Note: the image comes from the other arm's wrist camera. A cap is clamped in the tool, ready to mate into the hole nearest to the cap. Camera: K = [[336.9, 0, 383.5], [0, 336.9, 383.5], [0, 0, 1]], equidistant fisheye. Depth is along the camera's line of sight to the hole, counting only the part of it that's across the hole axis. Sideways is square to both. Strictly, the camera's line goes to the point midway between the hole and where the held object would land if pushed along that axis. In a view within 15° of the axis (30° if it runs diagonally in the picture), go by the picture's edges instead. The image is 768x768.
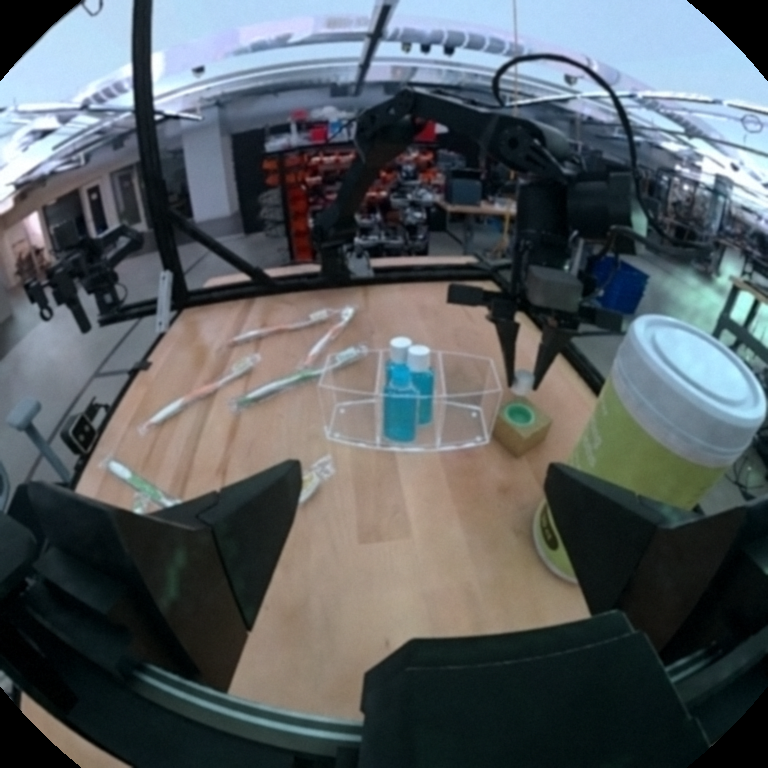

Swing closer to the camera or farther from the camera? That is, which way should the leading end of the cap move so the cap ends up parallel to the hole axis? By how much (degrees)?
0°
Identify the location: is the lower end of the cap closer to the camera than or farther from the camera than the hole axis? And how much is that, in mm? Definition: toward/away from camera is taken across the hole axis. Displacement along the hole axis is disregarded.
8.5 mm farther
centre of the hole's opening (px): (519, 414)
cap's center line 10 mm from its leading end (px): (522, 381)
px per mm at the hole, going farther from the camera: 0.6
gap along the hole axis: 27.5 mm
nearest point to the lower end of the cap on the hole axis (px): (525, 395)
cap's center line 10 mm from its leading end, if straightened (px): (522, 381)
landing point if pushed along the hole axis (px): (514, 407)
